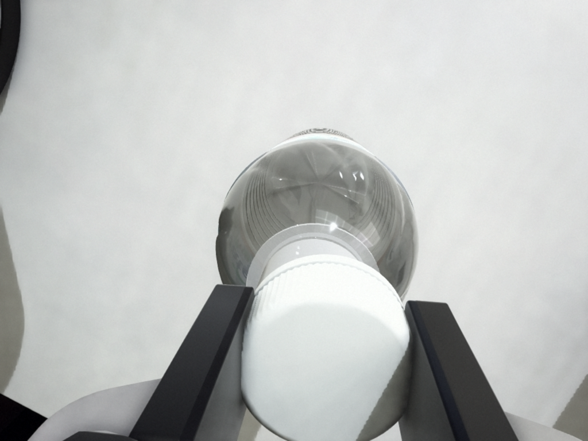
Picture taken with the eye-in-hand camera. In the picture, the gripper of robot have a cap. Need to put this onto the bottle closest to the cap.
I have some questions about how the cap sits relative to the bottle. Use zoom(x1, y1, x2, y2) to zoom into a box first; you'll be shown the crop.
zoom(180, 100, 480, 400)
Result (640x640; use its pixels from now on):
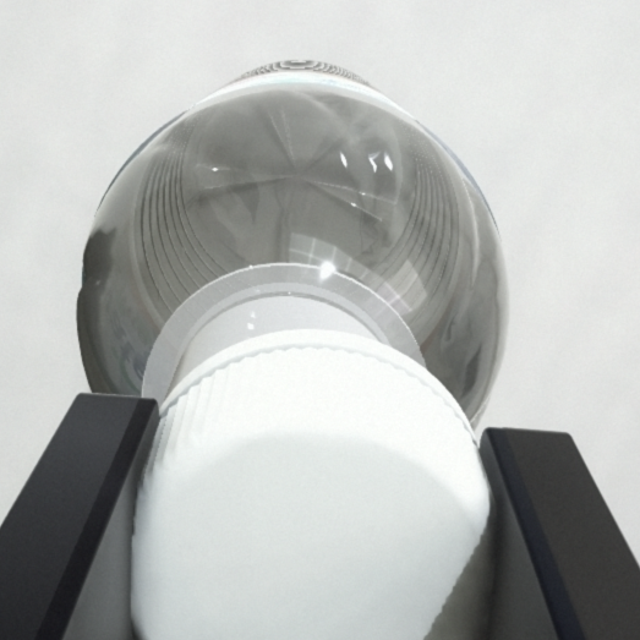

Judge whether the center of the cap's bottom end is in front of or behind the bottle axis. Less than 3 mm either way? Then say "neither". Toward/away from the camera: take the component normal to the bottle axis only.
neither

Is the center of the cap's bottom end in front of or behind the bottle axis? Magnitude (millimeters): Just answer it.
In front, 1 mm

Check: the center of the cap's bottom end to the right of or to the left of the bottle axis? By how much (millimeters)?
Right, 3 mm

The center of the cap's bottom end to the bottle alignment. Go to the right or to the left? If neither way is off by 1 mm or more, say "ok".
Left

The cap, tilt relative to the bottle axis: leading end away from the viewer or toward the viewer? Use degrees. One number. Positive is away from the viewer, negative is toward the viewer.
-3

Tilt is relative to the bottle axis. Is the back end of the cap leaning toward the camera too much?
No

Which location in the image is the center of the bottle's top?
(285, 407)

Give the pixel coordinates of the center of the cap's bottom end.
(309, 489)

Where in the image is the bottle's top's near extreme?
(287, 265)

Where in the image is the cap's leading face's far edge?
(306, 635)

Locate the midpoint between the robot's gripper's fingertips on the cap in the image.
(312, 514)

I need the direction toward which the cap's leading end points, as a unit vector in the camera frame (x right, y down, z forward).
[0.06, -0.28, 0.96]

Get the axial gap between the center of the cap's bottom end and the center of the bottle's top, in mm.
20 mm

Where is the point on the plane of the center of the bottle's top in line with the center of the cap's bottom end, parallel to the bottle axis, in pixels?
(308, 403)

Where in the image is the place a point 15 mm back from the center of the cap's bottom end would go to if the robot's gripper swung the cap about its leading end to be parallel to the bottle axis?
(310, 583)

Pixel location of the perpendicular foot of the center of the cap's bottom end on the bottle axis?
(280, 494)
